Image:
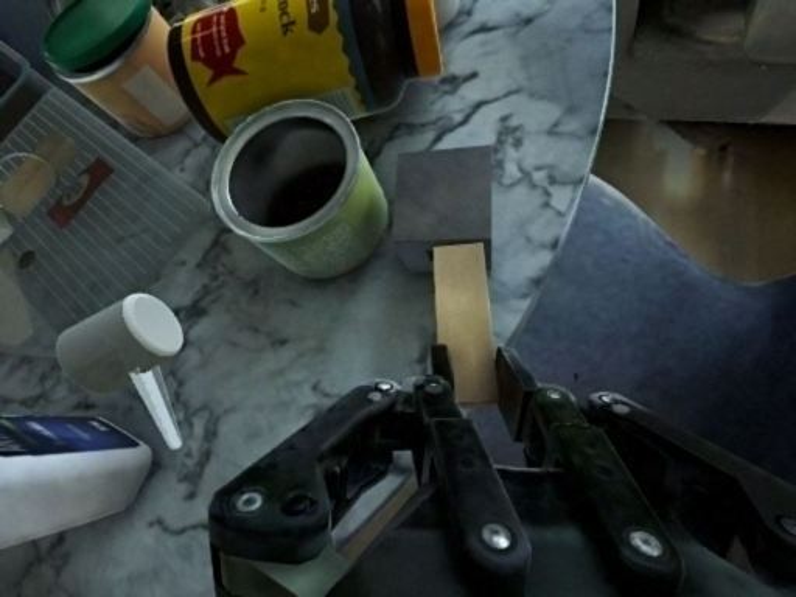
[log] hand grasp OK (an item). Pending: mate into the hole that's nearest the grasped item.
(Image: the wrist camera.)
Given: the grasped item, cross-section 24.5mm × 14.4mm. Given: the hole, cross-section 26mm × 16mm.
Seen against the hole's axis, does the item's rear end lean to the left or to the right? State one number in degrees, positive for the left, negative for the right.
-5
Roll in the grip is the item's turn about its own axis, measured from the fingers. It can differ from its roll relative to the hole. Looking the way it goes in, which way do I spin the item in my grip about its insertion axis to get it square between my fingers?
Clockwise
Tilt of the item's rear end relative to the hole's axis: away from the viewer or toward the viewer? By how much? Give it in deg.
toward, 7 deg
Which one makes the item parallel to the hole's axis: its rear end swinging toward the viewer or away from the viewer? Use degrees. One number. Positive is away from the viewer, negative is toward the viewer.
+7
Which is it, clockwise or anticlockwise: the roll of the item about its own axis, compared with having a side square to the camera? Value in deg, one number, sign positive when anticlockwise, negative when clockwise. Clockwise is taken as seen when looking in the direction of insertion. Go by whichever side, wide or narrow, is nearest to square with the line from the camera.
0
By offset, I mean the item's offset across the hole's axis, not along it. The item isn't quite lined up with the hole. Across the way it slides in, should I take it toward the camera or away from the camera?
away
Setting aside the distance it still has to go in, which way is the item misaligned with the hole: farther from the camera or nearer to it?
Nearer
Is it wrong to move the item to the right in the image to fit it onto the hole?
Yes
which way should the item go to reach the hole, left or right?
left
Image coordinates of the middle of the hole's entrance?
[451, 255]
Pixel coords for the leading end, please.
[458, 251]
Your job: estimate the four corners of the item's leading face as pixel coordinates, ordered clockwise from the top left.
[432, 246], [483, 242], [482, 256], [434, 260]
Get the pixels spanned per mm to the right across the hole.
1.9
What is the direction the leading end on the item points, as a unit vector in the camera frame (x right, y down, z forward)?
[0.00, -0.92, 0.39]
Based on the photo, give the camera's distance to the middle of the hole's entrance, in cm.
21.5 cm
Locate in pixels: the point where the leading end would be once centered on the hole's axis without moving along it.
[451, 262]
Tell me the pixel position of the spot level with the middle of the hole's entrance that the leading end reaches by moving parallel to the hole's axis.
[458, 244]
